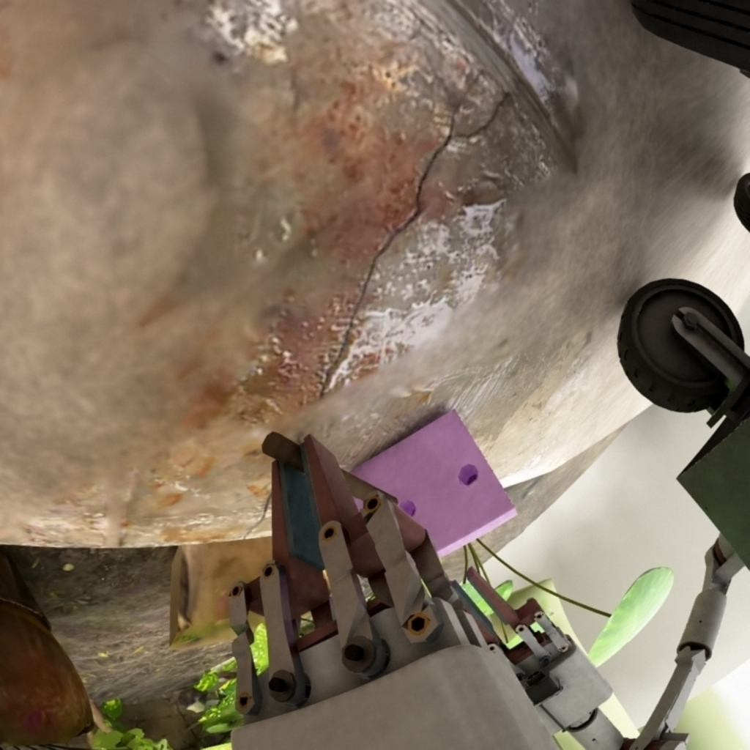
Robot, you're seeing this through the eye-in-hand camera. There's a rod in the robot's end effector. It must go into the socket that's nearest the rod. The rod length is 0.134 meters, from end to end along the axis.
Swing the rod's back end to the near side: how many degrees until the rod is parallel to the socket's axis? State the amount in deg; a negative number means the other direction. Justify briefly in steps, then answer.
Leading end at x=391, y=504
50 mm back along its center line: x=358, y=488
If it were straight, that would be at x=362, y=490
The difference has a component of 4.3 px to the far side
At about 1.43 px/mm, that's 4.3 / 1.43 = 3.0 mm
Its back end leans asin(3.0 / 50) = 3° that way, so its leading end points to the near side
Answer: 3

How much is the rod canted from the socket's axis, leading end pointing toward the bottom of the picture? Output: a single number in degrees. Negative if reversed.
0

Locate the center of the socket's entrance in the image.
x=405, y=510

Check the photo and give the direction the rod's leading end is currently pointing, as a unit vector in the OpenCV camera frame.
[0.44, 0.47, 0.76]

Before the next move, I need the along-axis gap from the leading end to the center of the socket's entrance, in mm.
32.4 mm

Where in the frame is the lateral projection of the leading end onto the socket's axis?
x=391, y=503

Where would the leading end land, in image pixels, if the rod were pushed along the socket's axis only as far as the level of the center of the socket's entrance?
x=405, y=510

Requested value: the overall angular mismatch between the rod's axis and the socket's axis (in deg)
3 degrees

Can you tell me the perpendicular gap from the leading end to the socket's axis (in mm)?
0.3 mm
